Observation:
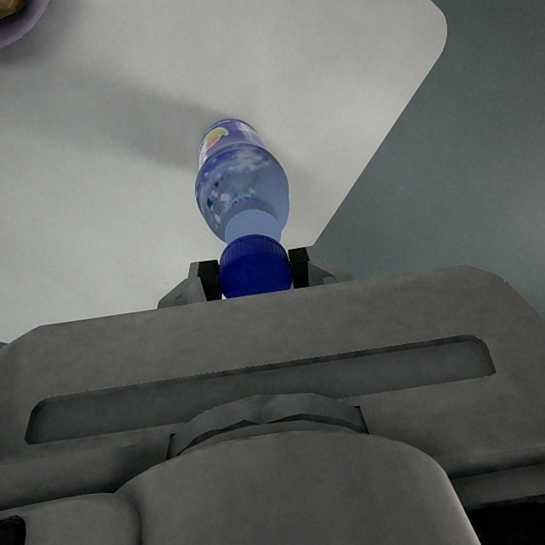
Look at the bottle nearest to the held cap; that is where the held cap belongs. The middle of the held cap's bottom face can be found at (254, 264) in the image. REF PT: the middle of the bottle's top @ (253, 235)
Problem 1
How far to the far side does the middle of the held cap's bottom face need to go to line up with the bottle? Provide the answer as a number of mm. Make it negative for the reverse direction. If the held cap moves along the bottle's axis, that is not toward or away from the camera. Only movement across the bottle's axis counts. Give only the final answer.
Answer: -9.8
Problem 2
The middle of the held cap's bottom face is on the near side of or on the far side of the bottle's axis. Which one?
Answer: Far side
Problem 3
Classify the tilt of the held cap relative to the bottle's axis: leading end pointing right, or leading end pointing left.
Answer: Right
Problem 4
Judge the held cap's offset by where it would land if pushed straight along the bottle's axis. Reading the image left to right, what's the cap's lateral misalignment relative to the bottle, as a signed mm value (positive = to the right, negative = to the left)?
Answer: -3.3 mm
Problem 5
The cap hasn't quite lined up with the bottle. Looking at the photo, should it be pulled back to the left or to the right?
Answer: It should be pulled back to the right.
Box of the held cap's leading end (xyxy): [219, 234, 288, 291]
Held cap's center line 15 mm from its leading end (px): (256, 279)
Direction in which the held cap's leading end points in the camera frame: [-0.11, -0.57, 0.81]
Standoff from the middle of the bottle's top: 17.2 mm
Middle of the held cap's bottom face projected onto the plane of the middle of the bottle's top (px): (251, 249)
